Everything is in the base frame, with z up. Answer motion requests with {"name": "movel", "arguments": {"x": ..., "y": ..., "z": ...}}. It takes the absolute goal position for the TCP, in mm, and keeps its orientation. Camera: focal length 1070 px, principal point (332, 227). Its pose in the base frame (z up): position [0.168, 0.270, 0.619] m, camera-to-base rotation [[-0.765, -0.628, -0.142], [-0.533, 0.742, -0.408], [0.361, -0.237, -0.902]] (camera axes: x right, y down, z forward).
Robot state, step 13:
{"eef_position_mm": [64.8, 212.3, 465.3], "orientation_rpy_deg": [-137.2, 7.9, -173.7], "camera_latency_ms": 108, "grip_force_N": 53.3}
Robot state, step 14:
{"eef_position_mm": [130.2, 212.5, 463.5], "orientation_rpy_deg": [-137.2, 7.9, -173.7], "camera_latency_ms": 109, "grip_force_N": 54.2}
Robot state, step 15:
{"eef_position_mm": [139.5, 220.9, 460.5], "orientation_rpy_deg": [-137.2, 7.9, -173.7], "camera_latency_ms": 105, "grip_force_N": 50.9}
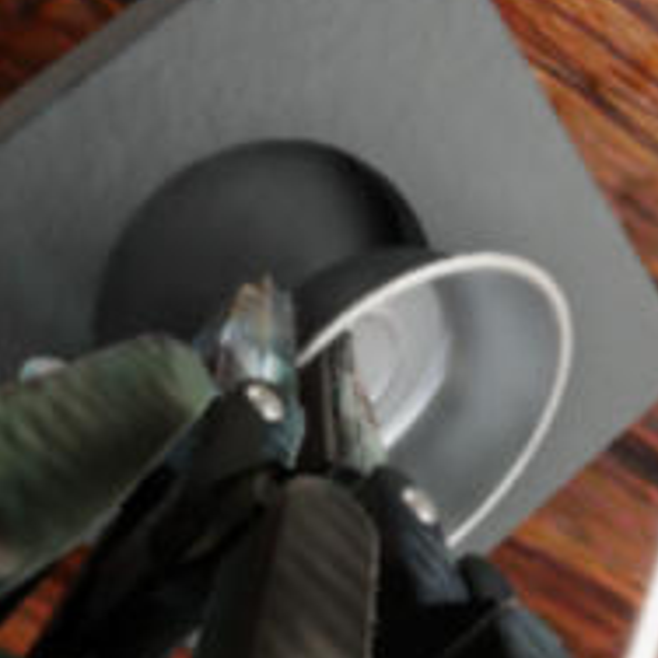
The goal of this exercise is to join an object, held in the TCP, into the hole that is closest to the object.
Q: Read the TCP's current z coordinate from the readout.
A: 460.5
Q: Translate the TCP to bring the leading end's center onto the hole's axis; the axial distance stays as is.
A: {"name": "movel", "arguments": {"x": 150.5, "y": 221.4, "z": 463.9}}
